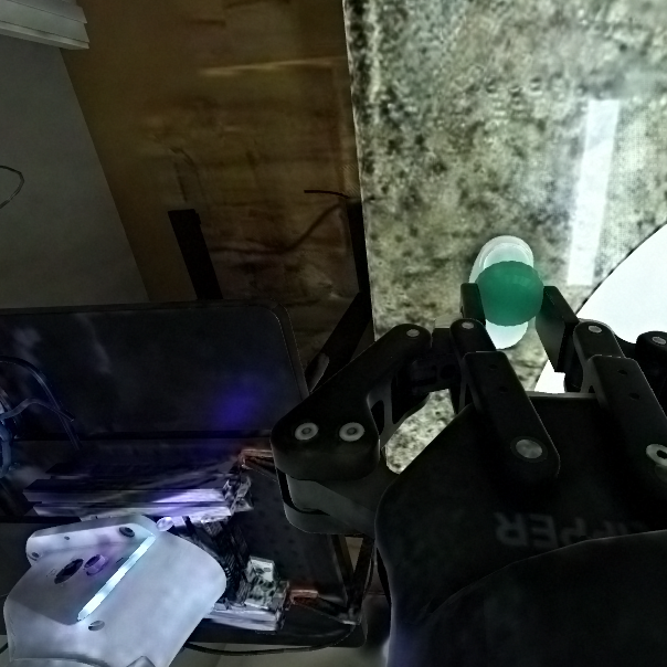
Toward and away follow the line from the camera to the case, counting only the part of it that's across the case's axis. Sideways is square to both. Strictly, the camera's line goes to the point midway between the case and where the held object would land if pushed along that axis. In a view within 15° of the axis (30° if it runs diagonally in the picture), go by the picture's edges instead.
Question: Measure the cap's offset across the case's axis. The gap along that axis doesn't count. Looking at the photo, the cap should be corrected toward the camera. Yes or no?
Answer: Yes
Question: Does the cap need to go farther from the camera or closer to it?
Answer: Closer to the camera, by 2 mm.
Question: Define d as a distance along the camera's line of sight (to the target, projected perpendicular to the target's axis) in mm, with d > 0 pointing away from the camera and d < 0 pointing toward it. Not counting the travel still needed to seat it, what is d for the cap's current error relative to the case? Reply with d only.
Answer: 2
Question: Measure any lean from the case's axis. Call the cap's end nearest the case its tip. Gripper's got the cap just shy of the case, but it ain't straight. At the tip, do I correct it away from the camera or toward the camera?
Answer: Away
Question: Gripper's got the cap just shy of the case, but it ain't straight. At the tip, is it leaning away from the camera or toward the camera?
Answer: Toward
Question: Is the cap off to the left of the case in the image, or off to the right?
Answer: It's off to the left.
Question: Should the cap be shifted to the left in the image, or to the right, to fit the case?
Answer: It should be shifted to the right.
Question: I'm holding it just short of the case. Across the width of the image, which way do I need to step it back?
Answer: To the right.
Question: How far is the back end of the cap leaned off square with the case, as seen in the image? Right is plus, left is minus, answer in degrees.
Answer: -6°
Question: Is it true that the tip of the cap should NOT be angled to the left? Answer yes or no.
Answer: no
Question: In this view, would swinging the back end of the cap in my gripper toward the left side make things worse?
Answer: Yes
